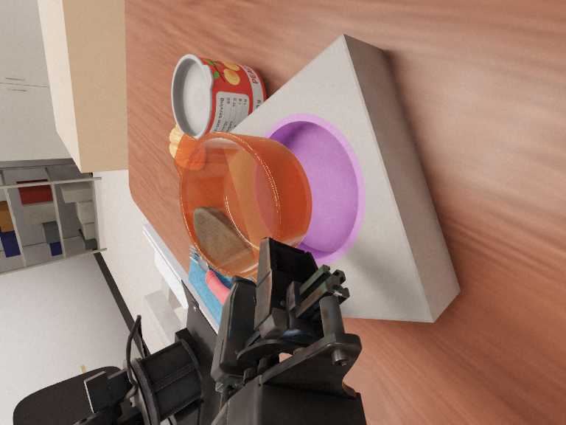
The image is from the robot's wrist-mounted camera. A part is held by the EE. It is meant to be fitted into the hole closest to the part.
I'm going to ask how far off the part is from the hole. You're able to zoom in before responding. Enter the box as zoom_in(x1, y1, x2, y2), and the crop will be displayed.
zoom_in(170, 60, 390, 280)
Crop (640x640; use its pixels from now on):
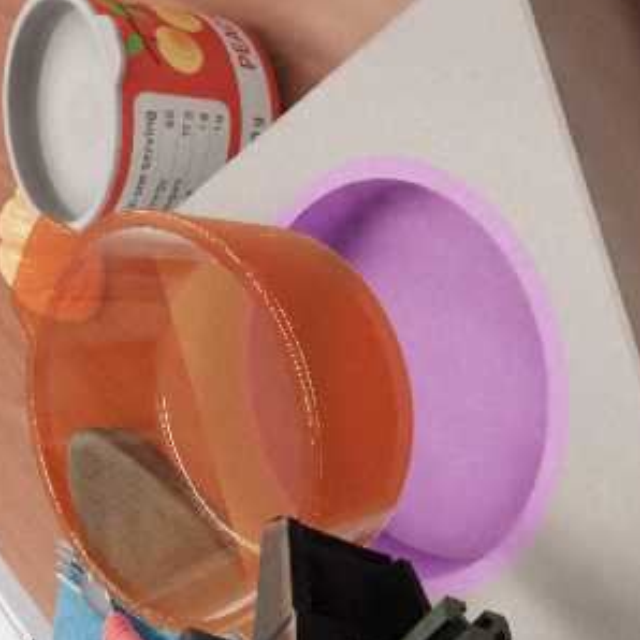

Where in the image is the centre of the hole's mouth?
x=373, y=387

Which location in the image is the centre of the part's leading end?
x=272, y=404

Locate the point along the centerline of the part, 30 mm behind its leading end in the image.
x=177, y=425

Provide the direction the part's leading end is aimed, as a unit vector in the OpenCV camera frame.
[0.62, -0.18, 0.77]

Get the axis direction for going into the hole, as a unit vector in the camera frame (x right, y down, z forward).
[0.72, -0.18, 0.67]

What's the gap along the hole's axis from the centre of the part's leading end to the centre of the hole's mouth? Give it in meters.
0.0058 m

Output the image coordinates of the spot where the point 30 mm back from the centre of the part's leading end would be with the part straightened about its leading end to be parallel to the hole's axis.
x=165, y=425

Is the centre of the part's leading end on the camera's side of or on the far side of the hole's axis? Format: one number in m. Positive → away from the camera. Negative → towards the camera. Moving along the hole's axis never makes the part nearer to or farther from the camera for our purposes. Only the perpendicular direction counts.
0.0281

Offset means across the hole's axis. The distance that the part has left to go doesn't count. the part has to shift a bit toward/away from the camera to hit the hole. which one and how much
toward, 28.1 mm

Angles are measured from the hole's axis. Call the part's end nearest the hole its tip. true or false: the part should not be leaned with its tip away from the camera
true

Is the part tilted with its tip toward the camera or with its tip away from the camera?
It's tilted 8° with its tip away from the camera.
